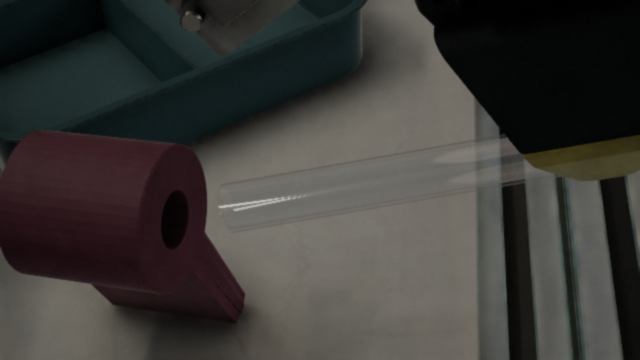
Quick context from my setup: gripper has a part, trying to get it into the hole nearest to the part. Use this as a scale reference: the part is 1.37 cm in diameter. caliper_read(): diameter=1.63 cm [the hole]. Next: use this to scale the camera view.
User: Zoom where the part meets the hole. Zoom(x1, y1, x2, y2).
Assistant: zoom(100, 10, 450, 360)
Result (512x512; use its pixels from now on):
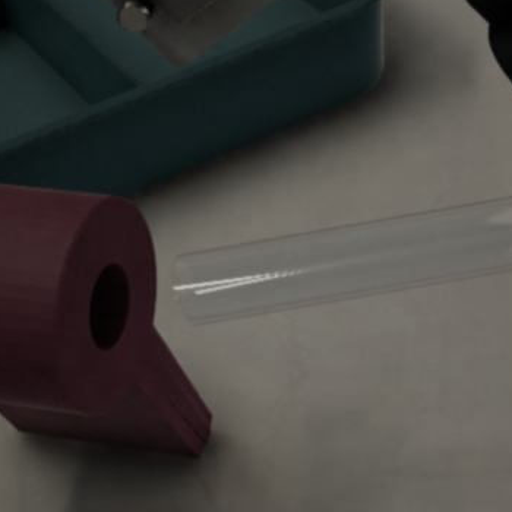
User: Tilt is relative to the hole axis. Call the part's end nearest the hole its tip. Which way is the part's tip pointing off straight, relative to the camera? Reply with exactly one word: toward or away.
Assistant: toward
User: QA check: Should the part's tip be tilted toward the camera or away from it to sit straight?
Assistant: The tip should be tilted 6° away from the camera.
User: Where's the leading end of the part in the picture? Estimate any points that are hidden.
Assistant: (184, 290)
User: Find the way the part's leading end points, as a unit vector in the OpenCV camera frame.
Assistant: [-0.96, 0.17, 0.23]
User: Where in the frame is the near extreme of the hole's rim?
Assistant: (90, 304)
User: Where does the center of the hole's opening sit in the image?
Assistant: (109, 306)
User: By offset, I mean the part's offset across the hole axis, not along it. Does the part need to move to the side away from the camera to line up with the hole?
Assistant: No
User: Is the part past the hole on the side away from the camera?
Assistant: Yes
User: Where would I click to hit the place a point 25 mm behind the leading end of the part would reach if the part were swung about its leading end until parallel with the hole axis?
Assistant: (308, 306)
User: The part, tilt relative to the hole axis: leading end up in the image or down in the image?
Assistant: Down
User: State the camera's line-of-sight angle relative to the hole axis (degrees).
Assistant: 64
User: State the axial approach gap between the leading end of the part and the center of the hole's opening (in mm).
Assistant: 12.0
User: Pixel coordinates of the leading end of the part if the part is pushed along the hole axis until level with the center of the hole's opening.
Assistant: (126, 283)
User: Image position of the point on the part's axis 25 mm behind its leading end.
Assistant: (311, 268)
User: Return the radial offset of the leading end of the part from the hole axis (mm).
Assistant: 7.5
